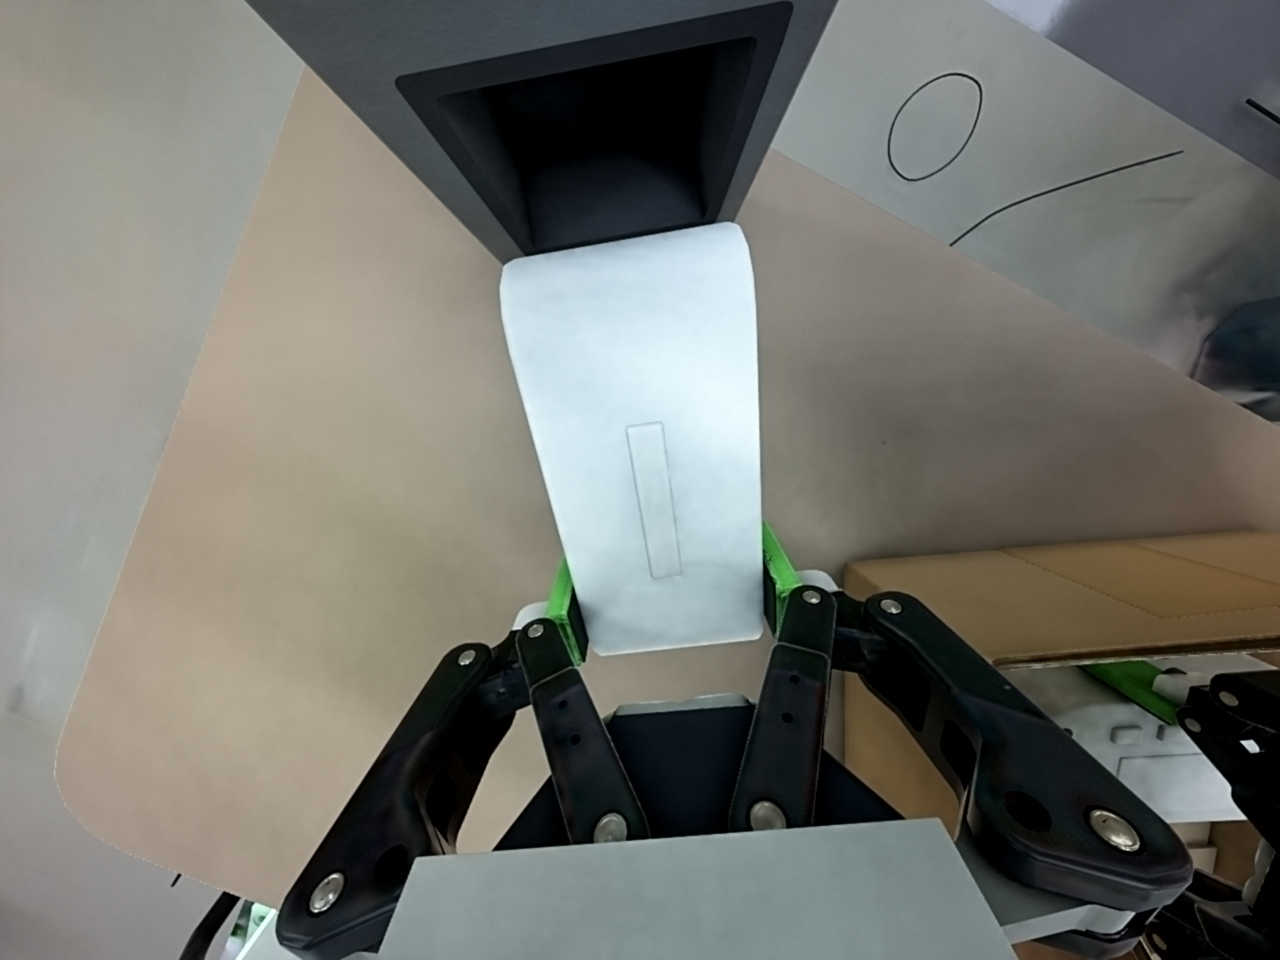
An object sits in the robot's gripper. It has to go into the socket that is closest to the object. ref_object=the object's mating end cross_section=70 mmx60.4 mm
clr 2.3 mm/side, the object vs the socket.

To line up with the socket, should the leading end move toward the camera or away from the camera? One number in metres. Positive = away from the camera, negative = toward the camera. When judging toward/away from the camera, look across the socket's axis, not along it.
0.000
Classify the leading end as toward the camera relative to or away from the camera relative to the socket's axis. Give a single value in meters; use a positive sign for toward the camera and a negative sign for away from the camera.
0.000
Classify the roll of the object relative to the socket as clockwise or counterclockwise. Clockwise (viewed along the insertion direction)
Counterclockwise
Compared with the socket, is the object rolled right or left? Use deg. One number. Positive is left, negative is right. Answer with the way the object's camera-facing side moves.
+2
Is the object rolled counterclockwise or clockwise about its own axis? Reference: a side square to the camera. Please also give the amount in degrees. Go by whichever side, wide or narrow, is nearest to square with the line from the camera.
2° counterclockwise
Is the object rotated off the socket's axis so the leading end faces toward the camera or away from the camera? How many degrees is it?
15° toward
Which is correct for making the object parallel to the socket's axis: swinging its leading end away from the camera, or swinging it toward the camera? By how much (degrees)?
15° away
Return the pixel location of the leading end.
(621, 246)
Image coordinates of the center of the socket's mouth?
(610, 177)
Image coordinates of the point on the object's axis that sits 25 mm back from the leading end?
(634, 335)
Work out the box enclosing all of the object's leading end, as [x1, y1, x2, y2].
[499, 215, 740, 268]
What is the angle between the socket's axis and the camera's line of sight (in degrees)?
62
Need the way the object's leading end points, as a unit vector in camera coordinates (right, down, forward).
[-0.15, -0.90, -0.42]
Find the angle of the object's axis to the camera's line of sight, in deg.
84
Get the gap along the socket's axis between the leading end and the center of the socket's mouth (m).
0.018
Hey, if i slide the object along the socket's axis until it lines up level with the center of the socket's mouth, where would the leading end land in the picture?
(611, 178)
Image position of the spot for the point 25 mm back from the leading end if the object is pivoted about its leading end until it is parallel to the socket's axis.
(634, 334)
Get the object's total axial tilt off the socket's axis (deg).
15
